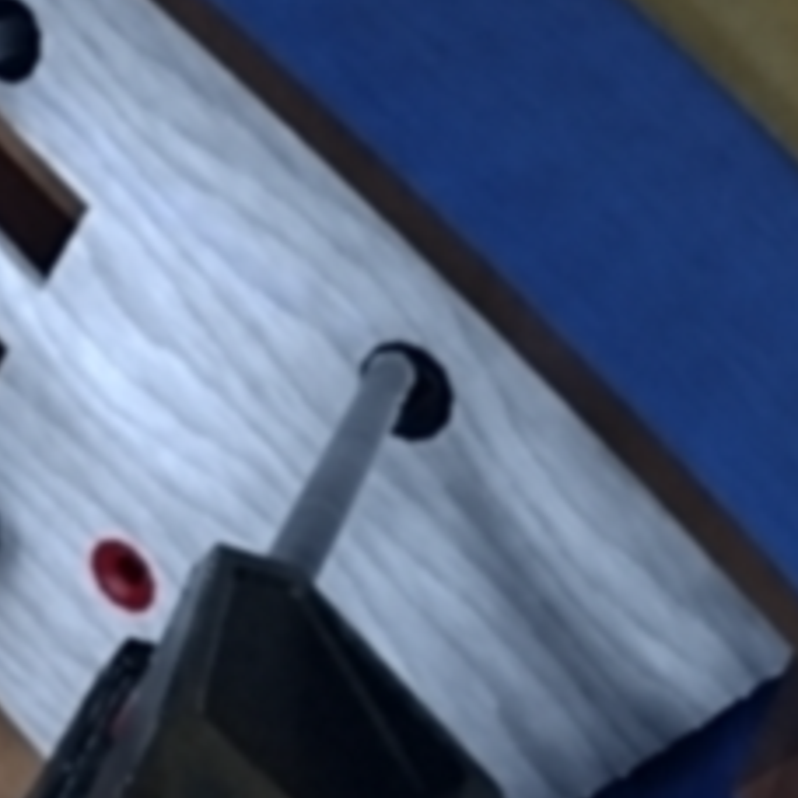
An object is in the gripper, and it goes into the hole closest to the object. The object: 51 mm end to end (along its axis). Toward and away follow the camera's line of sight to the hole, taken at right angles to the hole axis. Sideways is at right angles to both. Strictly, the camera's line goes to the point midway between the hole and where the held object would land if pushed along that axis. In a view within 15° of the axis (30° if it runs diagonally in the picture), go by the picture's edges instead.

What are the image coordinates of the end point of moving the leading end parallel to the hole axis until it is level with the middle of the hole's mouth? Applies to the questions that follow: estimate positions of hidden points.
(430, 336)

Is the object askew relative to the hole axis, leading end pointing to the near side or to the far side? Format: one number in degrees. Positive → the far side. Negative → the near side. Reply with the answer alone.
6.7

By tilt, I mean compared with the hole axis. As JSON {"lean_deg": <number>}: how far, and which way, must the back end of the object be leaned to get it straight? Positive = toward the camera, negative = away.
{"lean_deg": -6.7}

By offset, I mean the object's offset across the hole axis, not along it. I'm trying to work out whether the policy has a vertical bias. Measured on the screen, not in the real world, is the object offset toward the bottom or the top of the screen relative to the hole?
Top

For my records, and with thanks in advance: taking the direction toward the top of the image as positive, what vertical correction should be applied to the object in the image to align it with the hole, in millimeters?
-2.8 mm

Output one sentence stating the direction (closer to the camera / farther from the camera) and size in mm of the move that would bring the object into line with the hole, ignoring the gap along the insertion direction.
Move it 5.9 mm farther from the camera.

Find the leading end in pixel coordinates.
(398, 359)

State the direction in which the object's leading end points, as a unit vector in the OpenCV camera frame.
[0.37, -0.49, 0.79]

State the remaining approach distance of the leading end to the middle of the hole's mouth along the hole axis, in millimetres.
6.5 mm

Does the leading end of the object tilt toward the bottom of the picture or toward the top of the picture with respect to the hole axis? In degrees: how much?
up, 14.0°

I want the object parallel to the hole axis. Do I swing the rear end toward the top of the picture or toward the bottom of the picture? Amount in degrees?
up, 14.0°

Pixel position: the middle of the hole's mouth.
(405, 391)

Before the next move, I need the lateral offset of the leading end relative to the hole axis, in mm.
6.5 mm
